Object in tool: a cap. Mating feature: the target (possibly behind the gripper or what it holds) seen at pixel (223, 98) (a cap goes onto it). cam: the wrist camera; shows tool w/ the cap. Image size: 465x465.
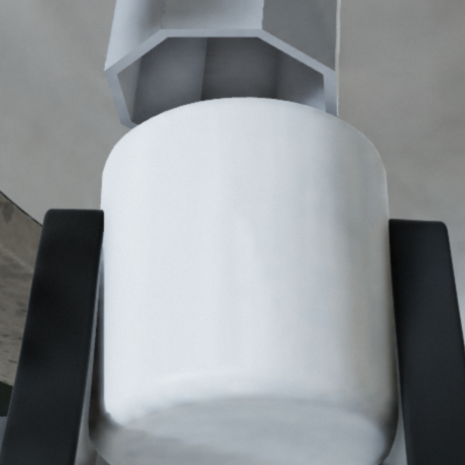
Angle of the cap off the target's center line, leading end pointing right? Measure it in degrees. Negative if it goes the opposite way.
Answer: -4
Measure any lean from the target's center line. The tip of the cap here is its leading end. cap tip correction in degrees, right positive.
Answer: 4
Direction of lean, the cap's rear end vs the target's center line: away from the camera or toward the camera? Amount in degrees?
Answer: Toward, 1°
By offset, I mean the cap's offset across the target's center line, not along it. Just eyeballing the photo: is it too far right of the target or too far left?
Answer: It's too far right.
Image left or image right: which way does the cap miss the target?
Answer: Image right
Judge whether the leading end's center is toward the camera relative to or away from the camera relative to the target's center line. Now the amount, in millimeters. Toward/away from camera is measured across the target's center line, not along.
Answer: Away, 9 mm
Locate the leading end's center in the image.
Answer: (244, 170)
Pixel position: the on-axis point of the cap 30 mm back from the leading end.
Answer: (243, 411)
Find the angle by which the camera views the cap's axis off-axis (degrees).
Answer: 58°
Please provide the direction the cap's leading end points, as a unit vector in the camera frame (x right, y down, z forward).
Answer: [-0.02, -0.78, 0.62]
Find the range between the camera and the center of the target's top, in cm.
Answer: 13.8 cm
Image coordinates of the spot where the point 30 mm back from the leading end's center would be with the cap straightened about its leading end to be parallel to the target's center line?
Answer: (225, 411)
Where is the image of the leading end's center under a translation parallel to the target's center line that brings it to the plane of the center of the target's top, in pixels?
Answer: (247, 139)
